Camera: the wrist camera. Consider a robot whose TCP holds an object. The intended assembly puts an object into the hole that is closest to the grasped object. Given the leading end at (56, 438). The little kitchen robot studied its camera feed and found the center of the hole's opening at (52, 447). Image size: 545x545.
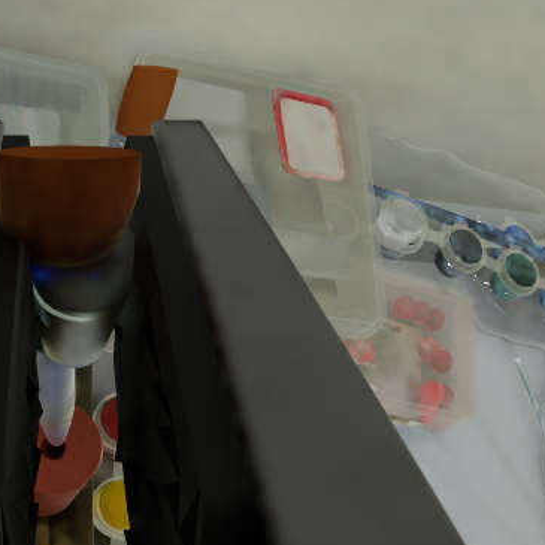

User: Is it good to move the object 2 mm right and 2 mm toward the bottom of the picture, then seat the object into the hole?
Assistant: No. That move goes the wrong way. Swing the object's back end 3° left and 4° toward the bottom of the picture, pivoting on its leading end. Shift the object 2 mm left and 2 mm toward the bottom of the picture. Then push it straight in.
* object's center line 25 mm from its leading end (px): (56, 425)
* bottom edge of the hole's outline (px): (52, 459)
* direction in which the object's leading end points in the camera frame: [-0.02, 0.37, 0.93]
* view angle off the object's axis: 5°
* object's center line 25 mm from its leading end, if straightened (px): (47, 436)
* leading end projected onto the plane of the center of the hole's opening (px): (61, 439)
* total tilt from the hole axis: 6°
